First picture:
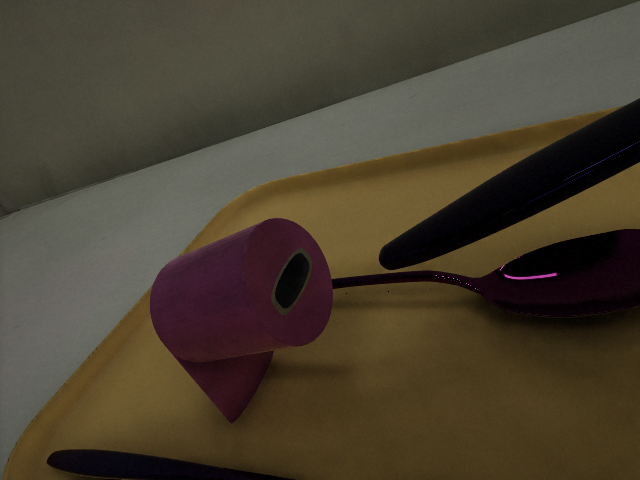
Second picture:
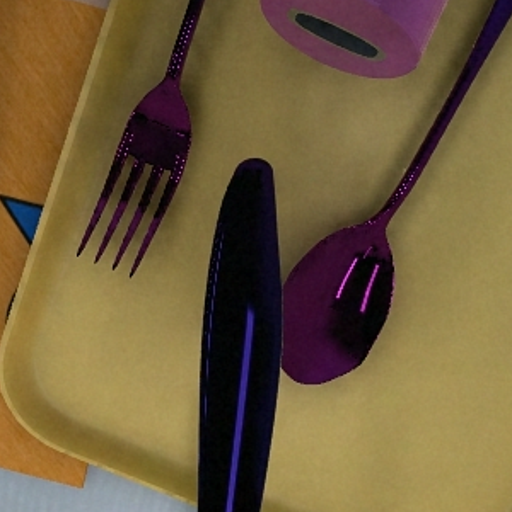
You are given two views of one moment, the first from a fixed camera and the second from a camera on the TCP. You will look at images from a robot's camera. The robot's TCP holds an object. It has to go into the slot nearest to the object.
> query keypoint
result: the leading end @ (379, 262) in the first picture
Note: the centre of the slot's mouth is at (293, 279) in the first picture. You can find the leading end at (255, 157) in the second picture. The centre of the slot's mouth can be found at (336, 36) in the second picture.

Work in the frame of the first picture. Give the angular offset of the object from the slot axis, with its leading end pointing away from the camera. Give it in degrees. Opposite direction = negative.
-16

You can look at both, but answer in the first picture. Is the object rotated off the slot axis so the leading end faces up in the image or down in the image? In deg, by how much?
Down, 11°

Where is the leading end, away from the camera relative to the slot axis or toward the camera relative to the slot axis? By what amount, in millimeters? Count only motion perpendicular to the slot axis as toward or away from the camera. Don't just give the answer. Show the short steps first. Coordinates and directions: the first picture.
The first picture: leading end at (379, 262), slot at (293, 279)
The second picture: leading end at (255, 157), slot at (336, 36)
Let g be the gap along the axis, d the offset away from the first picture's camera, and s the offset downward in the first picture
s ≈ 1.7 mm
In the first picture it looks 20.3 mm out along the axis: 0.76 g + 0.65 d - 0.01 s = 20.3
In the second picture it looks -5.1 mm across the axis (right is positive): 0.81 d - 0.59 s = -5.1
Solving: g = 31.1 mm, d = -5.1 mm
Final answer: Toward, 5.1 mm

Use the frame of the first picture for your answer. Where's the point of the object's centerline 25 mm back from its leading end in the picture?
(481, 209)

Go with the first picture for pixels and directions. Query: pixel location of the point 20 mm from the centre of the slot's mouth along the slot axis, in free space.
(350, 263)

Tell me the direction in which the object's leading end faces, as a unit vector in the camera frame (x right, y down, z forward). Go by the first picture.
[-0.83, 0.46, 0.31]

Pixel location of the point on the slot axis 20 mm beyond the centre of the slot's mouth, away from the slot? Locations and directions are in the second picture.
(297, 121)

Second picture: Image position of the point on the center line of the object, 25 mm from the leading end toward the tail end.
(247, 271)

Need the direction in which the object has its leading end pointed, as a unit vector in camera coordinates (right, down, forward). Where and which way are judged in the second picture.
[0.08, -1.00, -0.06]

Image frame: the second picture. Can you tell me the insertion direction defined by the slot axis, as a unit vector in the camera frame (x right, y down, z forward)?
[0.41, -0.91, -0.06]

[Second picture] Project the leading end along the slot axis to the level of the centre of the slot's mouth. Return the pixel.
(316, 23)

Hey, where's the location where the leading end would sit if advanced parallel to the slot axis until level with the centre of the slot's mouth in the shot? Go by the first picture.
(283, 288)

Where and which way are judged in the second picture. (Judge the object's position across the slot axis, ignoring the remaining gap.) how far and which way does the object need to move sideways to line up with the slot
5.1 mm right
